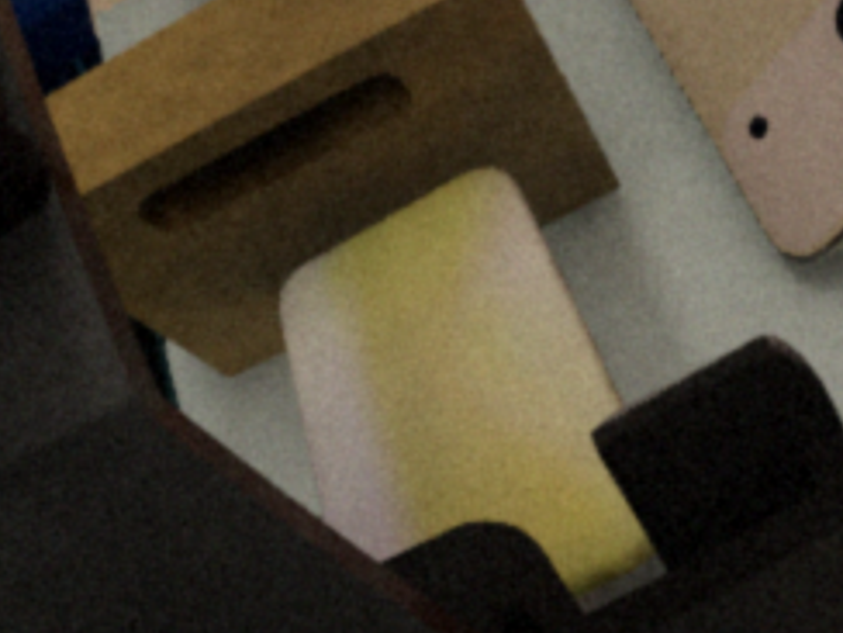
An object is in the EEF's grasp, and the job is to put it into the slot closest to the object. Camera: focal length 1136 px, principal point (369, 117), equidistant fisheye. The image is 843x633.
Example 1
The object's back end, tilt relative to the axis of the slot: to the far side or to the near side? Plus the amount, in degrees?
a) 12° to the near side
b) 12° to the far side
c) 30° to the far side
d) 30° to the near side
a
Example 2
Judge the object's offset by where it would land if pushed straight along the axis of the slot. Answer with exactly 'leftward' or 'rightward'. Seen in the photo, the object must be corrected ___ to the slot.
leftward
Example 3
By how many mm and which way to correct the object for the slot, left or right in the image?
19 mm left
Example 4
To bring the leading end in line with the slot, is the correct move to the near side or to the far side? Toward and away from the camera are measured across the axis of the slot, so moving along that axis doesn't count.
Near side
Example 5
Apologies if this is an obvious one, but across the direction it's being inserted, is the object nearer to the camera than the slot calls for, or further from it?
further
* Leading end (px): (390, 226)
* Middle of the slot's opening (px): (271, 156)
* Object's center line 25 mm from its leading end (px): (419, 313)
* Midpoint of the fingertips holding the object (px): (489, 522)
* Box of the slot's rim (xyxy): [136, 73, 411, 231]
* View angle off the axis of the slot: 51°
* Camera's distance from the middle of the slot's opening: 22.4 cm
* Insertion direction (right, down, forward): [-0.25, -0.73, 0.63]
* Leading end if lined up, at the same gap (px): (284, 204)
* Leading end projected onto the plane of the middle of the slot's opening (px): (374, 180)
